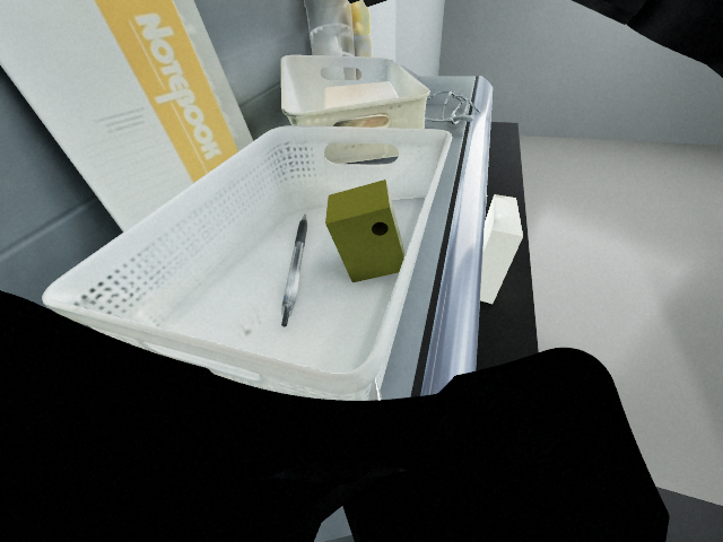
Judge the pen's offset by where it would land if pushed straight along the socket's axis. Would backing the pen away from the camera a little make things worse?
No
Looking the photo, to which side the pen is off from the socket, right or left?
Left
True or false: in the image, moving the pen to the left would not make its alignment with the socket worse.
False
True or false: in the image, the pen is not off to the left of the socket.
False
